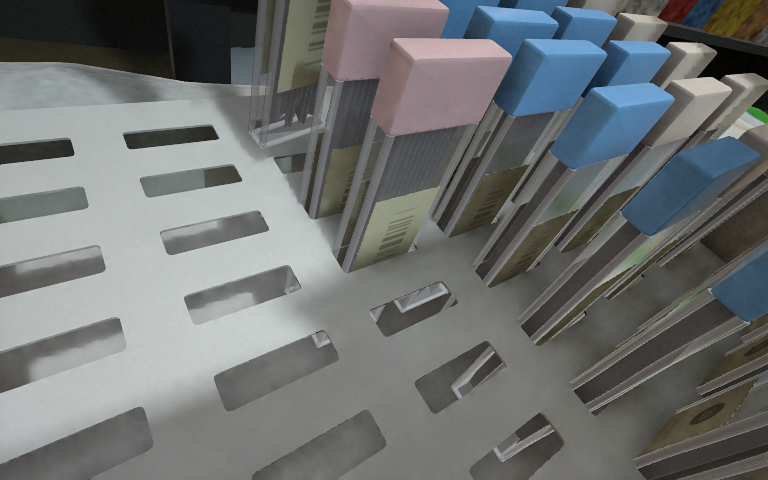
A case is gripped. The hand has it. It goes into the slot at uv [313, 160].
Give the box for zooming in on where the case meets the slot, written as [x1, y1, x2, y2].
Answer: [190, 10, 420, 240]
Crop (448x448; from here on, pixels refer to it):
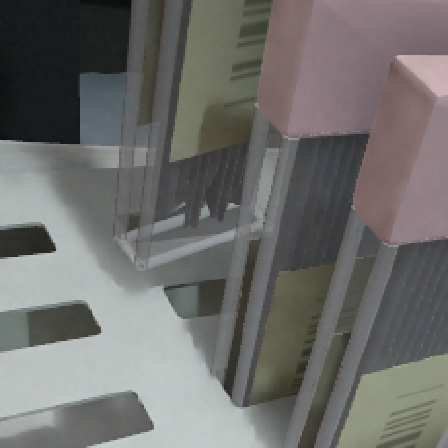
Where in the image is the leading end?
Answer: x=196, y=234
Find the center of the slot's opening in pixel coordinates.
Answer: x=241, y=292
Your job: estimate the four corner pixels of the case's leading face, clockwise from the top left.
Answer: x=109, y=240, x=246, y=196, x=274, y=229, x=139, y=277
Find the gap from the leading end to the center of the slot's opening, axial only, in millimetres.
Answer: 6 mm
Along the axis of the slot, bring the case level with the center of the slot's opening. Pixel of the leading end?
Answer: x=191, y=278
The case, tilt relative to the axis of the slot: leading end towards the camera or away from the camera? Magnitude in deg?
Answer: Away, 10°
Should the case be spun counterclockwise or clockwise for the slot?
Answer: Clockwise
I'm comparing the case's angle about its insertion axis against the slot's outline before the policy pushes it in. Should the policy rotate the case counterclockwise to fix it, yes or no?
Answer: No.
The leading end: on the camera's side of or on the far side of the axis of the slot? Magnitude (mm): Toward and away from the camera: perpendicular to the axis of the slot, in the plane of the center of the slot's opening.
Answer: Far side, 1 mm
